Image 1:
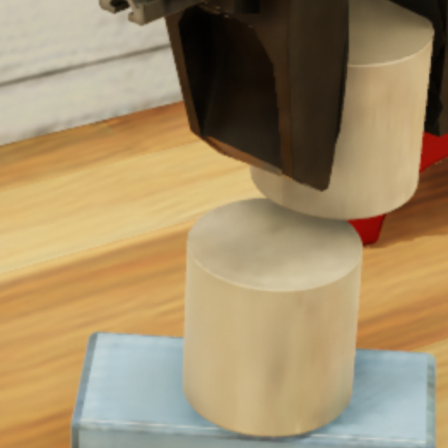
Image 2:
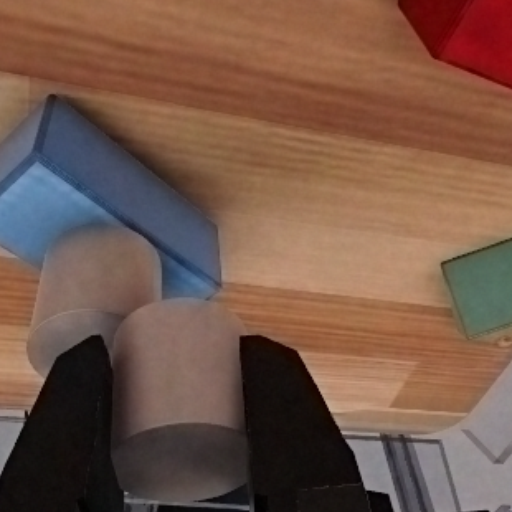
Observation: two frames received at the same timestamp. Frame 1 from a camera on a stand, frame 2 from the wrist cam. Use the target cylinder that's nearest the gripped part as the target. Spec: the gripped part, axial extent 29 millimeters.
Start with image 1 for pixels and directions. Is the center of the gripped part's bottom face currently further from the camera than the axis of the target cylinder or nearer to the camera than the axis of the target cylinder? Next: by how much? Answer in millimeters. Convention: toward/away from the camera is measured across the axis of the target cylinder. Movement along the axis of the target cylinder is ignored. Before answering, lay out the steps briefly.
Image 1: leading end at [333, 176], target cylinder at [275, 240]
Image 2: leading end at [181, 342], target cylinder at [94, 356]
Let g be the gap along the axis, d the offset away from image 1's camera, and s the offset to the right in image 1
s ≈ 9.0 mm
In image 1 it looks 11.3 mm out along the axis: 0.85 g + 0.52 d - 0.01 s = 11.3
In image 2 it looks -4.2 mm out along the axis: 0.77 g - 0.52 d + 0.37 s = -4.2
Solving: g = 2.4 mm, d = 18.0 mm
Answer: Further, 18.0 mm
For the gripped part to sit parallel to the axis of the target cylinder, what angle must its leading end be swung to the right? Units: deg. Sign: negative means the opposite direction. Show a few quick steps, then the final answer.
Leading end at [333, 176]
10 mm back along its center line: [338, 125]
If it were straight, that would be at [337, 124]
The difference has a component of 1.1 px to the right
At about 6.01 px/mm, that's 1.1 / 6.01 = 0.2 mm
Its rear end leans asin(0.2 / 10) = 1° that way, so its leading end points to the left
Answer: 1
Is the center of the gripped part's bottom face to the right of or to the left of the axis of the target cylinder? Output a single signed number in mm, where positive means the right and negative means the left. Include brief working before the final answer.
Leading end at [333, 176], target cylinder at [275, 240]
Gap along the axis ≈ 2.4 mm
Pushed straight on, it lands at [332, 188]
Its miss has a component of 54.3 px to the right
Scale that way ≈ 6.04 px/mm
Offset = 54.3 / 6.04 = 9.0 mm
Answer: 9.0
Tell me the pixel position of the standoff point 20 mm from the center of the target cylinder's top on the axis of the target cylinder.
[281, 133]
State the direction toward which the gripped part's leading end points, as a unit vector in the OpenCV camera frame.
[-0.09, 0.85, 0.52]
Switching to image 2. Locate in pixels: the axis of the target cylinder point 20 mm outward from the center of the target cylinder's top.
[86, 434]
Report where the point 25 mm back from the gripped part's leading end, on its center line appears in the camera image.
[184, 445]
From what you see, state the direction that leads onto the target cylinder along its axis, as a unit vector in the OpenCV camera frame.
[-0.11, -0.69, 0.72]
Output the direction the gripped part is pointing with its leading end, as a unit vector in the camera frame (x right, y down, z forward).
[-0.11, -0.70, 0.70]
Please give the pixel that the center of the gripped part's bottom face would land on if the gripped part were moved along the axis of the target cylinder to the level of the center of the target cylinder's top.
[181, 334]
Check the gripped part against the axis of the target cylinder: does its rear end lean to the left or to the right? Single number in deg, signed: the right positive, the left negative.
0
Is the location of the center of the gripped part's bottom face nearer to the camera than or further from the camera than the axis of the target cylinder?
Nearer
